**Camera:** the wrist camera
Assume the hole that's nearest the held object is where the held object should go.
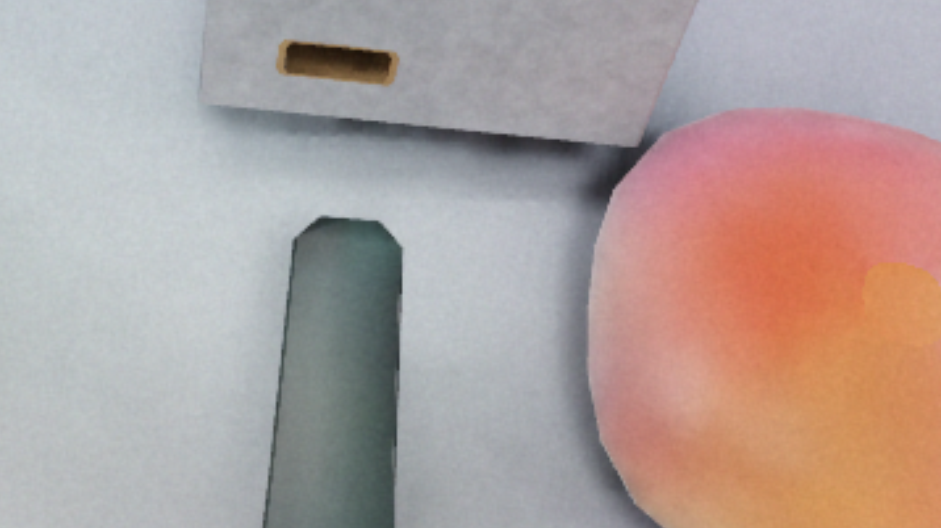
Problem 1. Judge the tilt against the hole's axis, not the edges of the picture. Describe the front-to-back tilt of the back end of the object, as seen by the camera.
Leaning away from the camera
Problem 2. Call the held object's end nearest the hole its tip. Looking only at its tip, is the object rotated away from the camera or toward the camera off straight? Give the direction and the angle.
Toward the camera, 12°
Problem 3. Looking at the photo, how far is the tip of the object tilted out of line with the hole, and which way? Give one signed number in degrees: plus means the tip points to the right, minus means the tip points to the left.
7°
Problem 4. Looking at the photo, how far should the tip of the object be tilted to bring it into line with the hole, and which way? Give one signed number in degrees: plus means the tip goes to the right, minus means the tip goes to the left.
-7°
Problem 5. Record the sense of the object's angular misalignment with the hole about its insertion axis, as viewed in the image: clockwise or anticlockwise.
anticlockwise
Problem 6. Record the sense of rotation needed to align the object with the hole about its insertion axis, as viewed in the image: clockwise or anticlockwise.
clockwise
